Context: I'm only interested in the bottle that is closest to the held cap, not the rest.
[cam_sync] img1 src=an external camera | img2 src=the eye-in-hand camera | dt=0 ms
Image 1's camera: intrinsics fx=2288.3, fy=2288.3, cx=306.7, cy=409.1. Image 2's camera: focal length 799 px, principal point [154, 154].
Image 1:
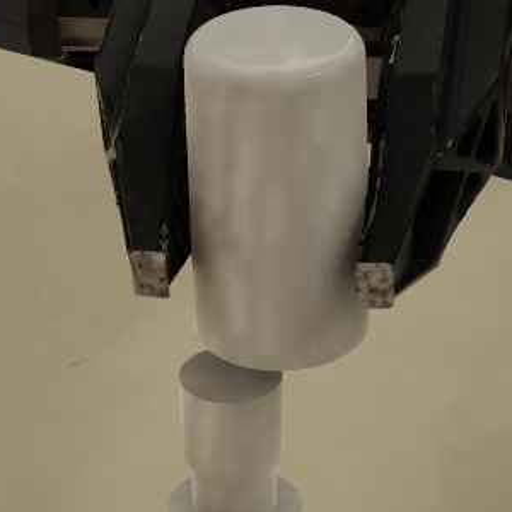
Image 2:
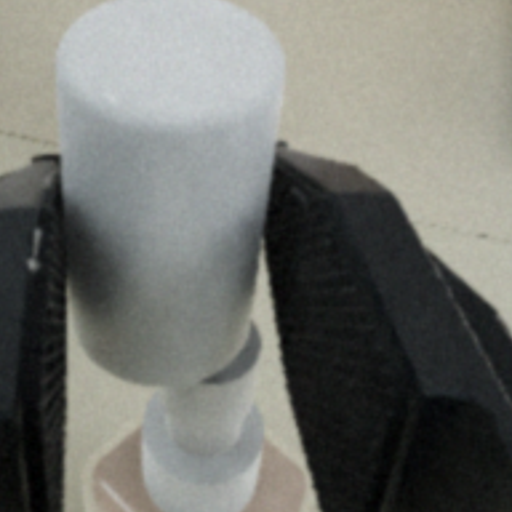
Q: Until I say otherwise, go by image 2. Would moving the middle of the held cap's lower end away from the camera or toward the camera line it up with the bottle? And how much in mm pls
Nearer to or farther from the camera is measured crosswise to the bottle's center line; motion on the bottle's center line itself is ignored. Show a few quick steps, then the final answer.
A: Image 2: leading end at [160, 310], bottle at [210, 336]
Image 1: leading end at [282, 323], bottle at [230, 369]
Let g be the gap along the axis, d the offset away from image 2's camera, and s the offset to the right in image 2
s ≈ -7.1 mm
In image 2 it looks 2.7 mm out along the axis: 0.59 g + 0.8 d + 0.04 s = 2.7
In image 1 it looks 6.0 mm out along the axis: 0.83 g - 0.53 d + 0.17 s = 6.0
Solving: g = 7.5 mm, d = -1.8 mm
=> away, 1.8 mm
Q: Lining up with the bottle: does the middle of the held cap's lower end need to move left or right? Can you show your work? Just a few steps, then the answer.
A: Leading end at [160, 310], bottle at [210, 336]
Gap along the axis ≈ 7.5 mm
Pushed straight on, it lands at [160, 344]
Its miss has a component of 50.3 px left
Scale that way ≈ 7.12 px/mm
Offset = 50.3 / 7.12 = 7.1 mm
=> right
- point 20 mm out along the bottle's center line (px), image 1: [227, 244]
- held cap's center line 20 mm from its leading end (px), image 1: [278, 195]
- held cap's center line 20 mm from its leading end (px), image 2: [164, 204]
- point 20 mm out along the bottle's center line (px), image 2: [218, 239]
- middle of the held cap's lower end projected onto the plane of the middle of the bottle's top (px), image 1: [283, 369]
